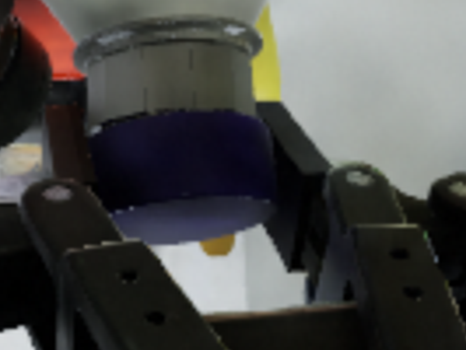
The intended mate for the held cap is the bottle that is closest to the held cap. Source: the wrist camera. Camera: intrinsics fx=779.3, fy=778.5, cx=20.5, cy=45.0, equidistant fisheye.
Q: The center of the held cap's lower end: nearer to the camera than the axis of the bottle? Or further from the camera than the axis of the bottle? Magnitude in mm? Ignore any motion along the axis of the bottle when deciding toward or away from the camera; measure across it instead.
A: Can't tell exactly from this view: somewhere between 3 mm nearer and 11 mm further. I'd look again from closer, or from another side.
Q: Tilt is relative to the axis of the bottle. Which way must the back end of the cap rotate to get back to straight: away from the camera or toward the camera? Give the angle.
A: Away from the camera, 7°
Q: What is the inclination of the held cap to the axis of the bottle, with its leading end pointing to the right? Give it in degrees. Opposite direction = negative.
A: -2
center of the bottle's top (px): (173, 130)
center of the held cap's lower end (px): (172, 145)
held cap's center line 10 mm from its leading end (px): (176, 192)
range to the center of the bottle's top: 16.2 cm
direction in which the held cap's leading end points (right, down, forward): [-0.02, -0.89, 0.46]
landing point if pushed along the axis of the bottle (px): (171, 131)
